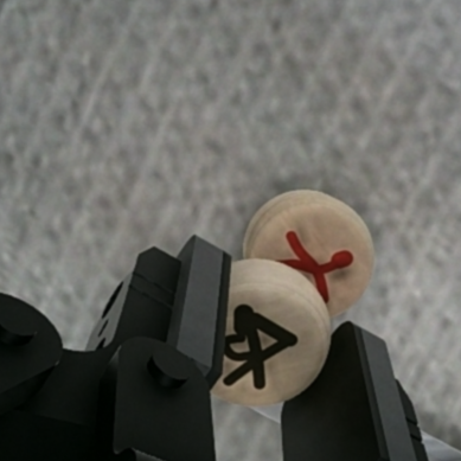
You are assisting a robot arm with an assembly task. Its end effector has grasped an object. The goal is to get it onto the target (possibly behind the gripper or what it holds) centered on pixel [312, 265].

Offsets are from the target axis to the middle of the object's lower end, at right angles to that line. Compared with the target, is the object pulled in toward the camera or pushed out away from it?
Pushed out
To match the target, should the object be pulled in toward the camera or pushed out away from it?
Pulled in
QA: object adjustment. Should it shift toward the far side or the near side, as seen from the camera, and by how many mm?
Near side, 2.9 mm
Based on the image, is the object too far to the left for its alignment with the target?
Yes
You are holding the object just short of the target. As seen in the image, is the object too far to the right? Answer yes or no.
No
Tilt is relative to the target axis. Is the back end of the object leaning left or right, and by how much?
Left, 2.3°
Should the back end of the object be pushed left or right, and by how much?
Right, 2.3°
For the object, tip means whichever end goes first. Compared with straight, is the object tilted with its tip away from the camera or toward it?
It's tilted with its tip toward the camera.
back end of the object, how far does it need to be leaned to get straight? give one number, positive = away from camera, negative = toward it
-10.7°
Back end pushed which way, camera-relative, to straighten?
Toward the camera.
